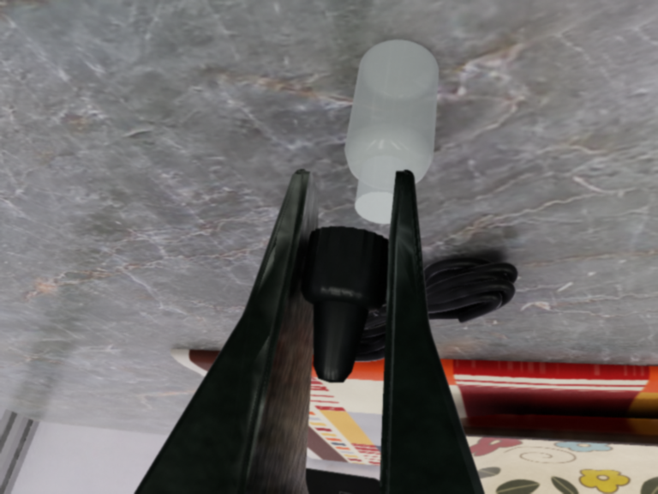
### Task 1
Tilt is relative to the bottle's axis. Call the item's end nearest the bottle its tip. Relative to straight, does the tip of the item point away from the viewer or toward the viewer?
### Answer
toward
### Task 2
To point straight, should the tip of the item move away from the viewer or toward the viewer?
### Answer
away
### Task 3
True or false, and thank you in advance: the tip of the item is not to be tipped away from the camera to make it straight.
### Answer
False
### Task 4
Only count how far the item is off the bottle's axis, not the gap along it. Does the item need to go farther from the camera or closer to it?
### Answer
Farther from the camera, by 10.2 mm.
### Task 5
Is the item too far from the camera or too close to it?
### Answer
Too close to the camera, by 10.2 mm.
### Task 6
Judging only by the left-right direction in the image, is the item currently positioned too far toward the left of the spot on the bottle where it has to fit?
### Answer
Yes
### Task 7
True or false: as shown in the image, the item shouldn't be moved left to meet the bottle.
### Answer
True
